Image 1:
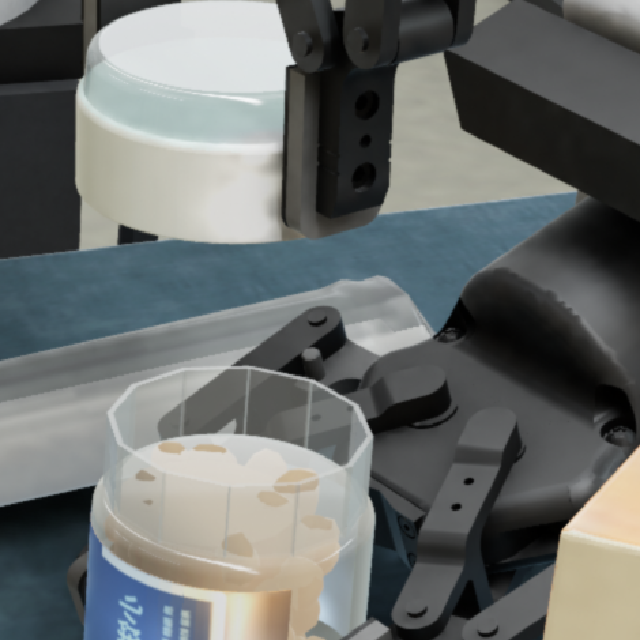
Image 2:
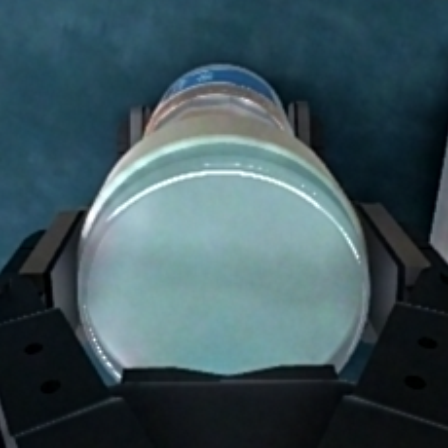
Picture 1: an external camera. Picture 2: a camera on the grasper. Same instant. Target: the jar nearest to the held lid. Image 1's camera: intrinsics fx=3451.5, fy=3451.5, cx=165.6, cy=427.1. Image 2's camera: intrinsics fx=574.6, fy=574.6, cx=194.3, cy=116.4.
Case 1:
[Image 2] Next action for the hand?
Move the held lid 6 mm away from the camera. Then guide it straight on.
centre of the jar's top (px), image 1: (239,423)
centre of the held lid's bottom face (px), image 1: (229,183)
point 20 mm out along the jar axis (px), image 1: (243,344)
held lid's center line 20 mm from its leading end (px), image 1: (231,98)
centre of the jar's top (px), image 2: (218,182)
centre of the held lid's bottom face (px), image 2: (219,238)
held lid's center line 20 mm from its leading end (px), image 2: (221,273)
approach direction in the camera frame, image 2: [0.04, -0.23, 0.97]
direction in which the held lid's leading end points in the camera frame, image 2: [0.02, -0.21, 0.98]
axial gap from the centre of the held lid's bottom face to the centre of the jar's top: 61 mm
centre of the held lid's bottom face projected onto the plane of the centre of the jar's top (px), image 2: (219,166)
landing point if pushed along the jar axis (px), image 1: (215,428)
